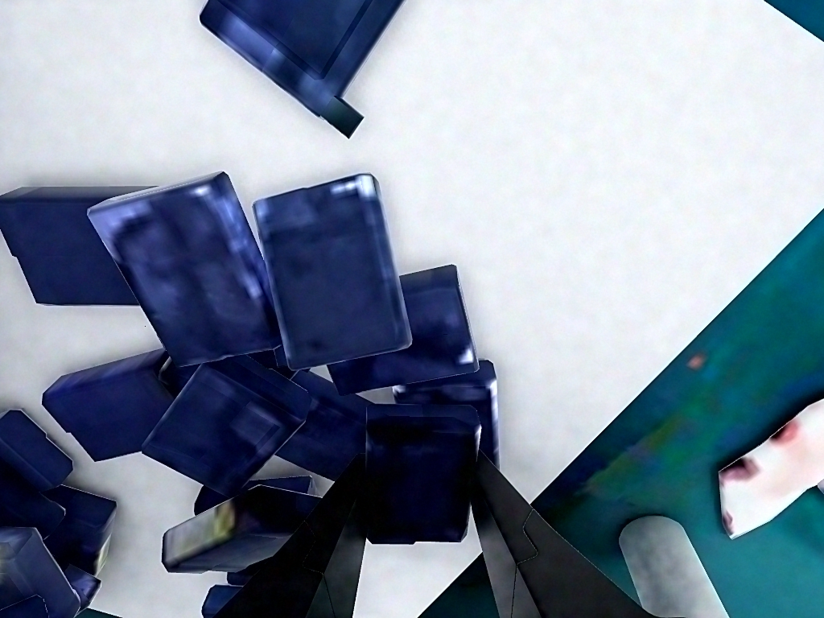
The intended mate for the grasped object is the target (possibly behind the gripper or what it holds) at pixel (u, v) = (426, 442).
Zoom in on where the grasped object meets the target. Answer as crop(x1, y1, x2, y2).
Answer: crop(320, 330, 530, 540)
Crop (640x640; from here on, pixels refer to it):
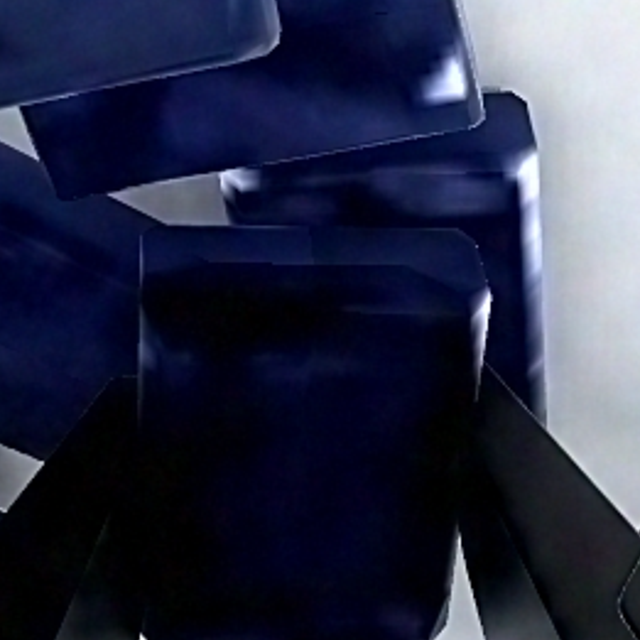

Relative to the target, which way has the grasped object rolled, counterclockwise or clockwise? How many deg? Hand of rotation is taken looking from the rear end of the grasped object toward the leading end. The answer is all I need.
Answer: 9° clockwise

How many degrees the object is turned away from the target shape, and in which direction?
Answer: 9° clockwise

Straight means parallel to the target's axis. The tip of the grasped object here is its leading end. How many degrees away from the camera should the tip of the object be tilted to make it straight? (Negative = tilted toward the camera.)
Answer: -5°

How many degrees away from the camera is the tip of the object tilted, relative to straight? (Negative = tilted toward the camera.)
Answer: 5°

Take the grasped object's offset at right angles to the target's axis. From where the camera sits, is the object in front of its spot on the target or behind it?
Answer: behind

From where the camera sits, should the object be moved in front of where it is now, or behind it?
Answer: in front

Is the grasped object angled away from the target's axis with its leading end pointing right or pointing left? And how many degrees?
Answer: 5° left

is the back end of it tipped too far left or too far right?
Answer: right

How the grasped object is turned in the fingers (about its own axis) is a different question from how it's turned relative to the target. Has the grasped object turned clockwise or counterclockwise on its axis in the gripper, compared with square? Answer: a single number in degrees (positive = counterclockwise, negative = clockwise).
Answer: -6

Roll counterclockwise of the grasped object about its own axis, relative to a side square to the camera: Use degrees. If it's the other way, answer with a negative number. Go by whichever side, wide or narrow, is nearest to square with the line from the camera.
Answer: -7

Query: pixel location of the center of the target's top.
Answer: x=325, y=342

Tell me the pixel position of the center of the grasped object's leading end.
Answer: x=293, y=397

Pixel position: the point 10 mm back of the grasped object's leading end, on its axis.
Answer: x=299, y=466

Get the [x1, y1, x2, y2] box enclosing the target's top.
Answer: [231, 176, 407, 486]

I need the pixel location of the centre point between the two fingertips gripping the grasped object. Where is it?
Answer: x=313, y=388

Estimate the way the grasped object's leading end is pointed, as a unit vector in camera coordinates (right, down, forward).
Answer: [-0.05, -0.41, 0.91]

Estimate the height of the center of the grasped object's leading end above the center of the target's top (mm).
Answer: 6.3

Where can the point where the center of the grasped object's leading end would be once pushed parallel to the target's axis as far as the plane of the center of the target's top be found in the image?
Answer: x=295, y=354

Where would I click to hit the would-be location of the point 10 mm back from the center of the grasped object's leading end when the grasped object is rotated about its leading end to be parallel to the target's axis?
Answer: x=290, y=473
